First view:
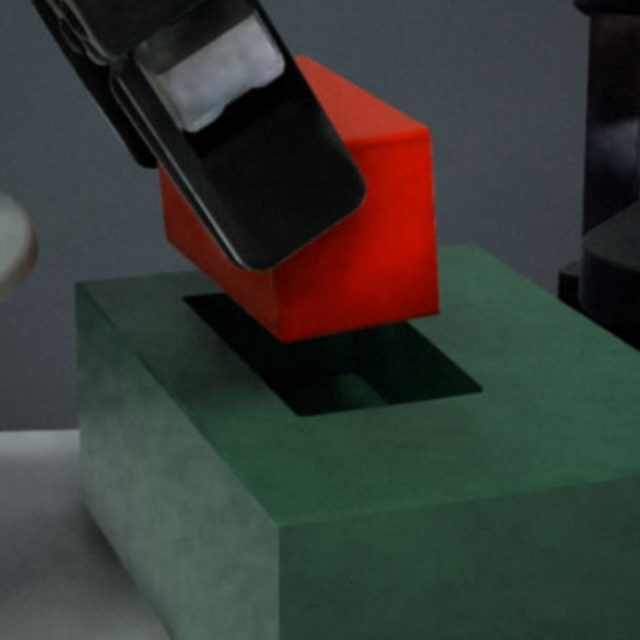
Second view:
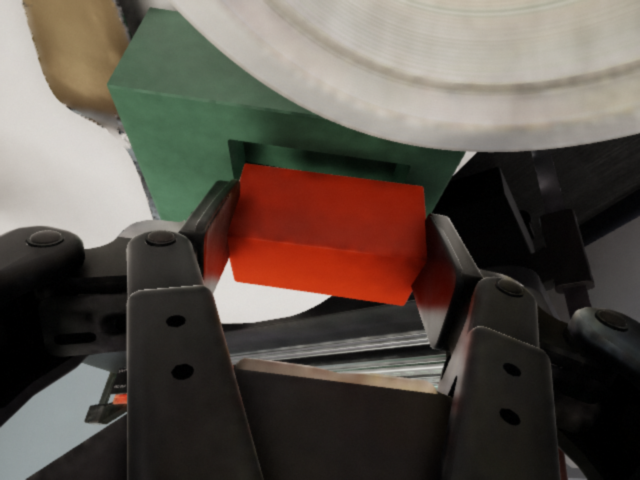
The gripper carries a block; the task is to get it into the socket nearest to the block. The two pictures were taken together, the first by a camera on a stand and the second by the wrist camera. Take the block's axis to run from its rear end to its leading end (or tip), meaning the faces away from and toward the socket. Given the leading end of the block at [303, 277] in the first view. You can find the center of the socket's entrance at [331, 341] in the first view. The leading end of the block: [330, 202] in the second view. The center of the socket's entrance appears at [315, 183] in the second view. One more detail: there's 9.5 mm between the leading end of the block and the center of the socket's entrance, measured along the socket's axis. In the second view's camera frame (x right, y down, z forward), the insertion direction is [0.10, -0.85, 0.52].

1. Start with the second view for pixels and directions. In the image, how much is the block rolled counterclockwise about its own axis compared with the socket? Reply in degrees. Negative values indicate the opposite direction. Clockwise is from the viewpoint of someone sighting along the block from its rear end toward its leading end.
1
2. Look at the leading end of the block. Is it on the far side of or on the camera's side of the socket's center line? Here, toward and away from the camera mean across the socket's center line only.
Camera's side
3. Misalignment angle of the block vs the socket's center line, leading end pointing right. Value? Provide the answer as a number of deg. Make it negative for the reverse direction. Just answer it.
0
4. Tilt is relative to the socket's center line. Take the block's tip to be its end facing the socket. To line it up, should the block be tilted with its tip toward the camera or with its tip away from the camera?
Tilt it 4° with its tip toward the camera.
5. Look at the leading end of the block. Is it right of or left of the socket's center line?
Right
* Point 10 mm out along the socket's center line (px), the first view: [332, 282]
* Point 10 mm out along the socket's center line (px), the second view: [312, 205]
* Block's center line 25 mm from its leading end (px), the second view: [322, 262]
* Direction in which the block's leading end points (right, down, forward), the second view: [0.10, -0.81, 0.58]
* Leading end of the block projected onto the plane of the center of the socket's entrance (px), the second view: [332, 180]
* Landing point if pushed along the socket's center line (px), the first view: [302, 332]
